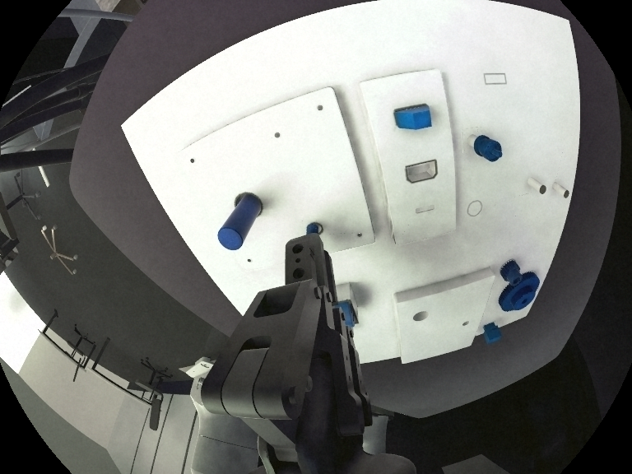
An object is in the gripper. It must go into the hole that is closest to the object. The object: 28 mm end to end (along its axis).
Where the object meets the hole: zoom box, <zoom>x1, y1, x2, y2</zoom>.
<zoom>270, 180, 370, 280</zoom>
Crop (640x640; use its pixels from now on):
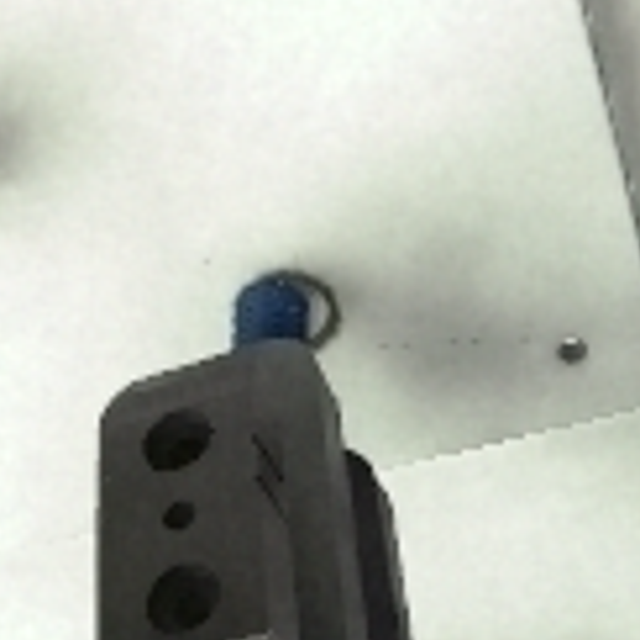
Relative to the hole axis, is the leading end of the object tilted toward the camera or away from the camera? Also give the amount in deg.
Hard to tell from this view: somewhere between 36° toward and 6° toward. I'd look again from closer, or from another side.
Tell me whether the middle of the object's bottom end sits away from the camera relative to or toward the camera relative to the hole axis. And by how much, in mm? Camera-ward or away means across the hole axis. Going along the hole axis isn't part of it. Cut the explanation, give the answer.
3.2 mm toward
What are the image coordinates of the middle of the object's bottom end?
(273, 302)
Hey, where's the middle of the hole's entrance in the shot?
(286, 316)
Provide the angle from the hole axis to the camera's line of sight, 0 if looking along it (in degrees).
34
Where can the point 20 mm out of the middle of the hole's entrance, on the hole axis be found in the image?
(275, 428)
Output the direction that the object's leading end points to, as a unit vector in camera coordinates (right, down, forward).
[0.06, -0.77, 0.64]
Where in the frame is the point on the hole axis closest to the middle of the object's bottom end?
(285, 328)
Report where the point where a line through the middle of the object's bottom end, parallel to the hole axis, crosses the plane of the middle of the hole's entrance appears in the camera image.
(274, 290)
